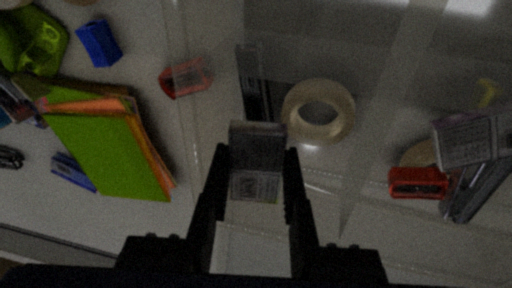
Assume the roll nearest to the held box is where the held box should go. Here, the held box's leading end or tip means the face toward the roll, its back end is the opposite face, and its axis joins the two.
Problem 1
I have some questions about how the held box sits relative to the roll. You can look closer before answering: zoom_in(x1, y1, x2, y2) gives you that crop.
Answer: zoom_in(110, 0, 390, 280)
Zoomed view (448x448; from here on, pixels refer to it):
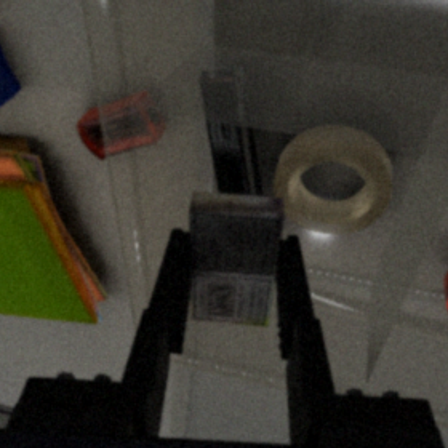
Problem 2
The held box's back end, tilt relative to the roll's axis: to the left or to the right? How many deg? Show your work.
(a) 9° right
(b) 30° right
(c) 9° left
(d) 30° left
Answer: Leading end at [234, 253]
10 mm back along its center line: [232, 274]
If it were straight, that would be at [227, 274]
The difference has a component of 4.4 px to the right
At about 2.98 px/mm, that's 4.4 / 2.98 = 1.5 mm
Its back end leans asin(1.5 / 10) = 9° that way, so its leading end points to the left
So: a
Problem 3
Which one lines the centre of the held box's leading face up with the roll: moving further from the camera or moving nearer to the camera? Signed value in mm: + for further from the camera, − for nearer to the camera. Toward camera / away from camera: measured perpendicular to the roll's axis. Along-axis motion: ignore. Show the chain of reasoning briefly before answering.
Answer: Leading end at [234, 253], roll at [330, 192]
Gap along the axis ≈ 41.5 mm
Pushed straight on, it lands at [256, 183]
Its miss has a component of 6.1 px further from the camera
Scale that way ≈ 1.95 px/mm
Offset = 6.1 / 1.95 = 3.1 mm
So: -3.1
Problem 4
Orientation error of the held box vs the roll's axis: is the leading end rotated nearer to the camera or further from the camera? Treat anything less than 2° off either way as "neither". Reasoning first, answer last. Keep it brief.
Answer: If it were straight, the held box would be seen about 47° from end-on
It's seen about 43° from end-on
Its back end leans 47 - 43 = 4° nearer to the camera, so its leading end points further from the camera
So: Further
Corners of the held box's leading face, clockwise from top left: [193, 190], [284, 197], [268, 306], [193, 299]
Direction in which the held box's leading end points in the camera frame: [0.07, -0.64, 0.77]
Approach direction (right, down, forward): [0.22, -0.67, 0.71]
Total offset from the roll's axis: 30.2 mm
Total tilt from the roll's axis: 10°
